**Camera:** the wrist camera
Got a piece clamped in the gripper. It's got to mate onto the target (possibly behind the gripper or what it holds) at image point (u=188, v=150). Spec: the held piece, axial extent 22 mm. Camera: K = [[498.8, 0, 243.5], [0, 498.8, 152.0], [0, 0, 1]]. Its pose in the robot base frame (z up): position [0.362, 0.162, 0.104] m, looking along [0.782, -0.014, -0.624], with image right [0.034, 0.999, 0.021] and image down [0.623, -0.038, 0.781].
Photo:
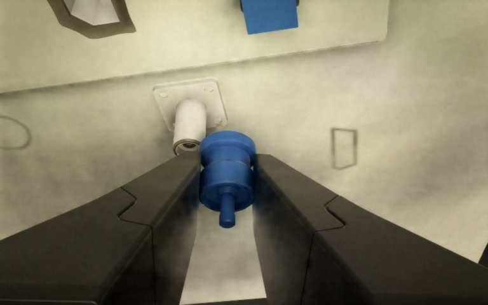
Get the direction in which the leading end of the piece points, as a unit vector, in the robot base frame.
[0.01, 0.00, -1.00]
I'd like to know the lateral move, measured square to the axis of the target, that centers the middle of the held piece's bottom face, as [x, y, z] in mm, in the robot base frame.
[2.2, -10.1, 0.0]
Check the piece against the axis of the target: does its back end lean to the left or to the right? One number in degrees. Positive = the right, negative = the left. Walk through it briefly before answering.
Leading end at [227, 148]
20 mm back along its center line: [227, 216]
If it were straight, that would be at [227, 216]
The difference has a component of 0.3 px to the left
At about 4.39 px/mm, that's 0.3 / 4.39 = 0.1 mm
Its back end leans asin(0.1 / 20) = 0° that way
Answer: 0
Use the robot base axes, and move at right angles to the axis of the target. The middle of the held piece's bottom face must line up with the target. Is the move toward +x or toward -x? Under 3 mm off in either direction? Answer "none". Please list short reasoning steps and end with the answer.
Move to the right ≈ -9.8 mm, along [0.11, 0.99, 0.00]
Move further from the camera ≈ 3.3 mm, along [0.99, -0.11, 0.00]
x: -9.8 × 0.11 + 3.3 × 0.99 = 2.2 mm
Answer: none
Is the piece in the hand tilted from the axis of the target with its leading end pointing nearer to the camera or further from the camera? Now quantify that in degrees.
0 deg
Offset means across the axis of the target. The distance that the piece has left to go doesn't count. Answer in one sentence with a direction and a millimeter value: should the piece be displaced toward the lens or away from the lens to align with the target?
It should be displaced 3.3 mm away from the lens.
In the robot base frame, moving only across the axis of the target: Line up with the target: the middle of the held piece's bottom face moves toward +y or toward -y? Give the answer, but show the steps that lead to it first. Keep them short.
Move to the right ≈ -9.8 mm, along [0.11, 0.99, 0.00]
Move further from the camera ≈ 3.3 mm, along [0.99, -0.11, 0.00]
y: -9.8 × 0.99 + 3.3 × -0.11 = -10.1 mm
Answer: -y
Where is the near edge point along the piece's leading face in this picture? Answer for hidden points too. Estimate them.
[228, 129]
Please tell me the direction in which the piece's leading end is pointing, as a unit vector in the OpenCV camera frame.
[-0.02, -0.78, 0.63]
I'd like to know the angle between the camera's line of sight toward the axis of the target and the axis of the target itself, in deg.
51 deg
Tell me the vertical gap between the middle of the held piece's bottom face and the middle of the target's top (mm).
1.4 mm
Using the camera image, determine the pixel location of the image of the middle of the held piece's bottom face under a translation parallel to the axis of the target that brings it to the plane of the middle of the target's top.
[227, 144]
